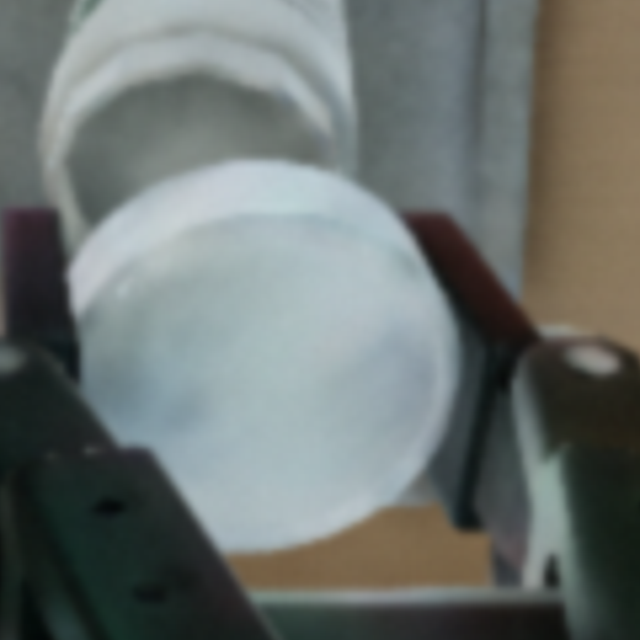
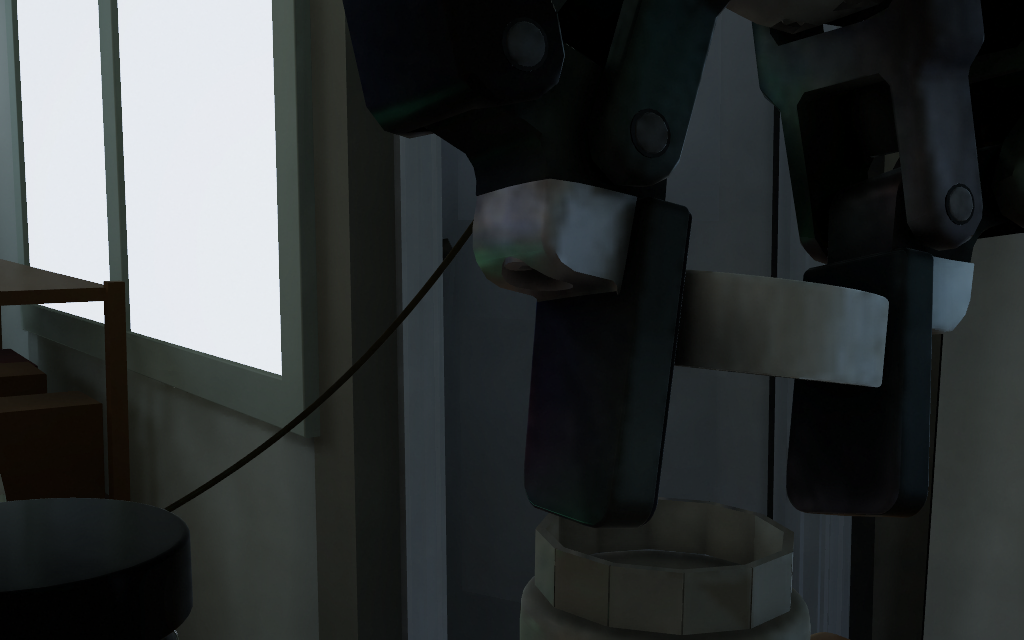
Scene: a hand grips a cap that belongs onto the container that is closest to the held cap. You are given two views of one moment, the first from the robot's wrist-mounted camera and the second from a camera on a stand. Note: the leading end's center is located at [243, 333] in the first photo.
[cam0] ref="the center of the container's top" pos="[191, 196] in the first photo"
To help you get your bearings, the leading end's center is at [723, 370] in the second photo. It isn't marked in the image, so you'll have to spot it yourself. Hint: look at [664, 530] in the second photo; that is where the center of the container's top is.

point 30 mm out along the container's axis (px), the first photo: [181, 339]
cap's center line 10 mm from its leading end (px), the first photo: [258, 383]
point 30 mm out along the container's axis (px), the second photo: [670, 317]
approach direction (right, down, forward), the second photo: [-0.01, 0.99, 0.11]
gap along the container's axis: 22.7 mm
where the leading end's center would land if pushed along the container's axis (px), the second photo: [717, 530]
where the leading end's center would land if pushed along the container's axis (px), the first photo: [243, 226]
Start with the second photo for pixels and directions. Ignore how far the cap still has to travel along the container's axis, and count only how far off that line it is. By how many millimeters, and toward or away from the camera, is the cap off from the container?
1.4 mm away from the camera.
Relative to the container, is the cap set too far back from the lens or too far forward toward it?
Too far back from the lens, 1.4 mm.
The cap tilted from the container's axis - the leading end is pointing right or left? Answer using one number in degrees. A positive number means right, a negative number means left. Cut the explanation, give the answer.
-4
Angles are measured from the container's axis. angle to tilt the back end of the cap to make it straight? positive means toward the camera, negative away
+9°
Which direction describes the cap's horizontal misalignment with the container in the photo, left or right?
Right
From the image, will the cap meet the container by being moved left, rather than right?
Yes
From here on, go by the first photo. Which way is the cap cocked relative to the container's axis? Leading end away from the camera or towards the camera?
away
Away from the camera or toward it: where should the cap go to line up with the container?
Toward it
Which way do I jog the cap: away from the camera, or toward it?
toward
